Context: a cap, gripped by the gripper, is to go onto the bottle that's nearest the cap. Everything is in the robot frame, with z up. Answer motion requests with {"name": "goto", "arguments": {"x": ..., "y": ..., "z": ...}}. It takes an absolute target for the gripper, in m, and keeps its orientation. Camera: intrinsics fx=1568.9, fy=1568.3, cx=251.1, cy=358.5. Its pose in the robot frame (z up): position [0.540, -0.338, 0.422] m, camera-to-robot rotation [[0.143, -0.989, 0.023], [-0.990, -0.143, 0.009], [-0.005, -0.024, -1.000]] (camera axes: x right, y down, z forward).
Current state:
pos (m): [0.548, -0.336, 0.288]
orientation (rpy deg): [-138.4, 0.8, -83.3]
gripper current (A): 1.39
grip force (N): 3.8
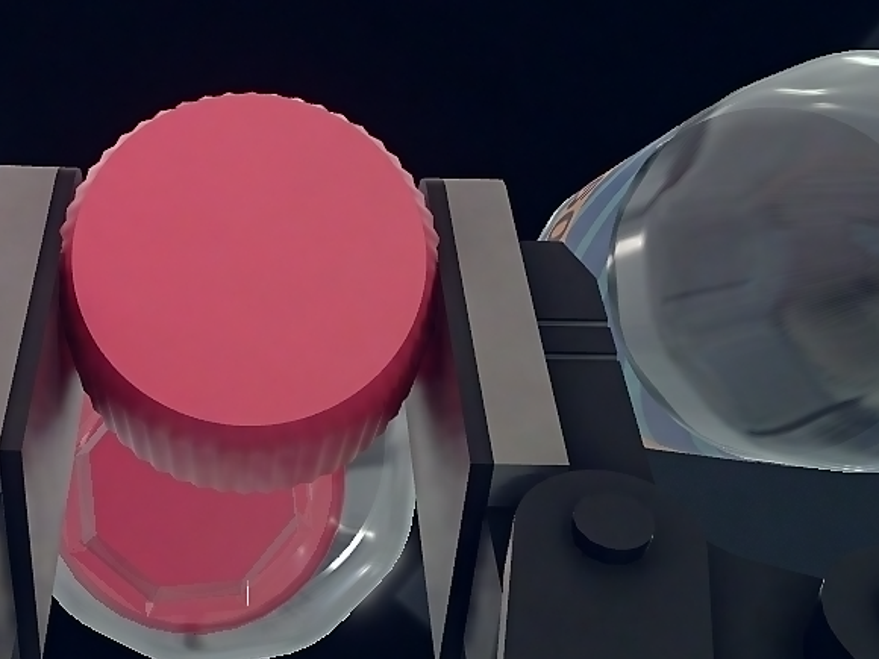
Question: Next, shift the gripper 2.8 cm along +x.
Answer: {"name": "goto", "arguments": {"x": 0.576, "y": -0.336, "z": 0.288}}

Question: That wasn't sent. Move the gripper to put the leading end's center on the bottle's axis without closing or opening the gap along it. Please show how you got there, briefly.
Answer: Now at [0.548, -0.336, 0.288]
Move by [-0.016, 0.004, 0.000]
x: 0.548 - 0.016 = 0.532
y: -0.336 + 0.004 = -0.332
z: 0.288 + 0.000 = 0.288
Answer: {"name": "goto", "arguments": {"x": 0.532, "y": -0.332, "z": 0.288}}
